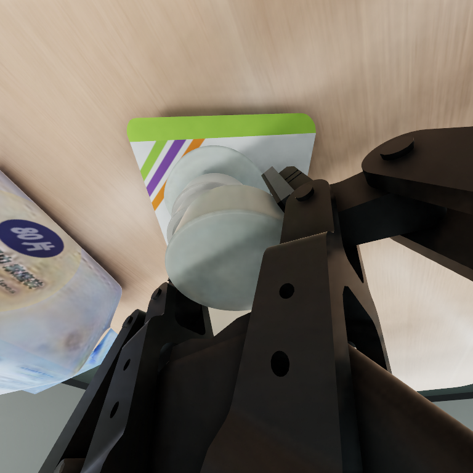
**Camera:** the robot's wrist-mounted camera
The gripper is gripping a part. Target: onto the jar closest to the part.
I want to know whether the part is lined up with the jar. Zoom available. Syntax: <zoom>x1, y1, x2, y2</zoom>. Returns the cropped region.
<zoom>120, 90, 340, 310</zoom>
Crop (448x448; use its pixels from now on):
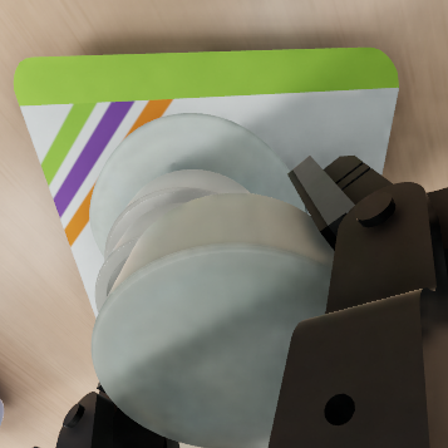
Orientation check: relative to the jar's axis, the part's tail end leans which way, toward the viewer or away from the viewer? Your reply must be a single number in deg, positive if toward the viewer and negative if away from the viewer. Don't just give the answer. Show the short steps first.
Leading end at [236, 301]
20 mm back along its center line: [236, 362]
If it were straight, that would be at [234, 361]
The difference has a component of 0.7 px away from the viewer
At about 3.7 px/mm, that's 0.7 / 3.7 = 0.2 mm
Its tail end leans asin(0.2 / 20) = 1° that way, so its leading end points toward the viewer
Answer: -1
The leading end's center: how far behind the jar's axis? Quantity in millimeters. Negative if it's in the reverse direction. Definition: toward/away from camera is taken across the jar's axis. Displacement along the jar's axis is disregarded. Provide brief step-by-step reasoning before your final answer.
Leading end at [236, 301], jar at [182, 311]
Gap along the axis ≈ 1.9 mm
Pushed straight on, it lands at [236, 297]
Its miss has a component of 21.4 px toward the viewer
Scale that way ≈ 3.21 px/mm
Offset = 21.4 / 3.21 = 6.7 mm
Answer: -6.7
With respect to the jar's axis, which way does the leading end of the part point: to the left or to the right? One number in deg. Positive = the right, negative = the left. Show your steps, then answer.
Leading end at [236, 301]
20 mm back along its center line: [236, 362]
If it were straight, that would be at [234, 361]
The difference has a component of 1.7 px to the right
At about 5.12 px/mm, that's 1.7 / 5.12 = 0.3 mm
Its tail end leans asin(0.3 / 20) = 1° that way, so its leading end points to the left
Answer: -1
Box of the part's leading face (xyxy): [124, 193, 347, 375]
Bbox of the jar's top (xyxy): [94, 230, 269, 371]
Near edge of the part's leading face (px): [257, 193]
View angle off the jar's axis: 38 degrees
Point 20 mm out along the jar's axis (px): [168, 369]
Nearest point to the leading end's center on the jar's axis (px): [181, 316]
